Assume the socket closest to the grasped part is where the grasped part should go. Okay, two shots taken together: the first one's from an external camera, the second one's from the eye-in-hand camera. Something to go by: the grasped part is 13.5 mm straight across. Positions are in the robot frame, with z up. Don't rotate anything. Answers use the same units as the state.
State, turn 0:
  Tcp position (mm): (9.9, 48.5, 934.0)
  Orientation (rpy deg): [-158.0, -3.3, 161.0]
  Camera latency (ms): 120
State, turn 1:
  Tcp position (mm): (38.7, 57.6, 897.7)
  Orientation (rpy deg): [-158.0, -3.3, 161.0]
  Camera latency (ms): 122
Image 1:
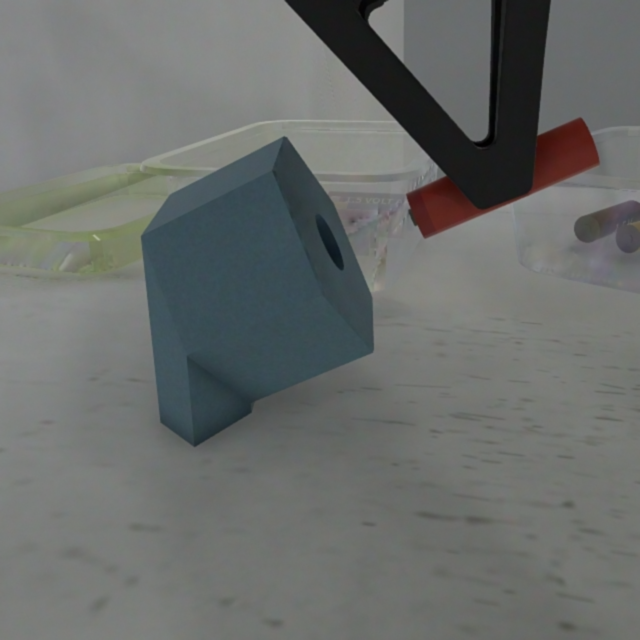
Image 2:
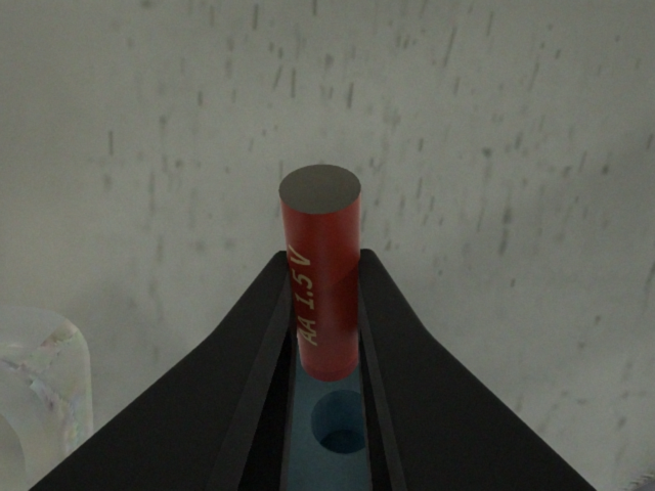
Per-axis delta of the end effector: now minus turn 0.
(28.8, 9.1, -36.3)
